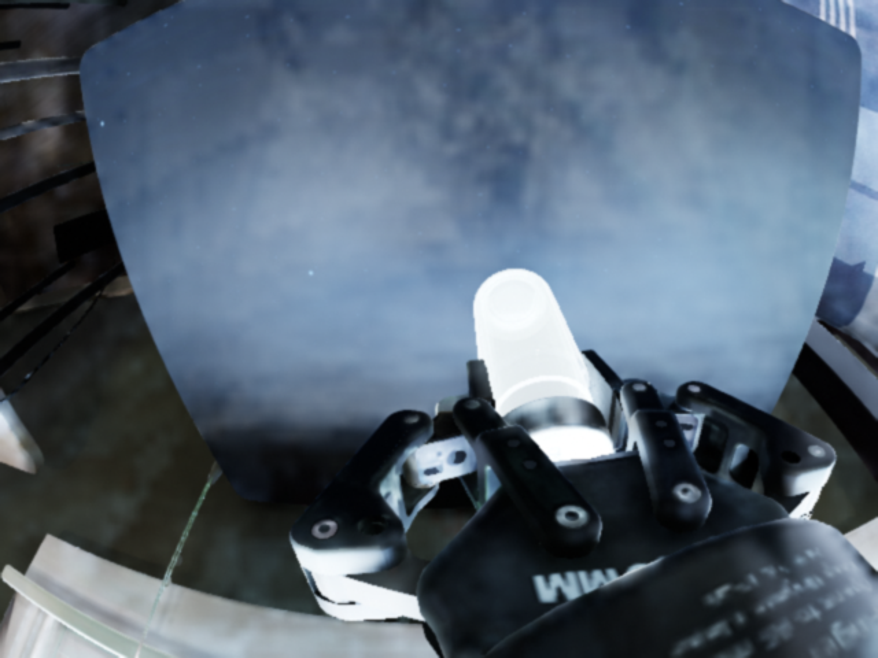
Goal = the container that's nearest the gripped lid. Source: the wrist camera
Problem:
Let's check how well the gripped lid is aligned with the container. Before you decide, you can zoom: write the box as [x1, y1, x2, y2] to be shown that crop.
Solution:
[450, 300, 630, 480]
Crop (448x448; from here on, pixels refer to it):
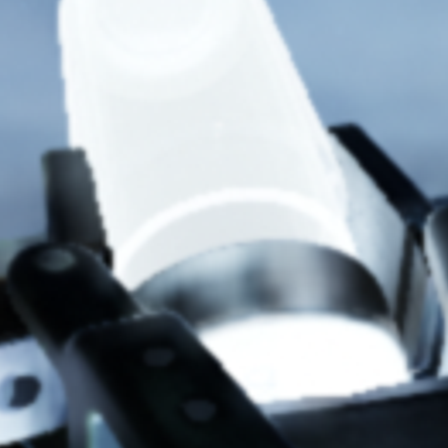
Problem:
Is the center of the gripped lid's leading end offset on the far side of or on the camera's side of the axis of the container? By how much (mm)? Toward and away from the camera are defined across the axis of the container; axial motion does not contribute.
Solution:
Far side, 6.5 mm
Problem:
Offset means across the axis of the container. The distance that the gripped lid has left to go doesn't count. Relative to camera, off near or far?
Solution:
Far
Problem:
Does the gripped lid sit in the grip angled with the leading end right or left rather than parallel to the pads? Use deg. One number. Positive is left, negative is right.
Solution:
-1
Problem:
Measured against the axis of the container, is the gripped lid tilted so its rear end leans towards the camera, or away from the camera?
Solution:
Away
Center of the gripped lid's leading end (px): (241, 340)
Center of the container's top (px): (230, 290)
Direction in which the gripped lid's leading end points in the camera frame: [-0.01, -0.60, 0.80]
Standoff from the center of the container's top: 4.2 mm
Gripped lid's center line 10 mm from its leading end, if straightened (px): (252, 391)
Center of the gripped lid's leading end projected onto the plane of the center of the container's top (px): (236, 320)
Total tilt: 6 degrees
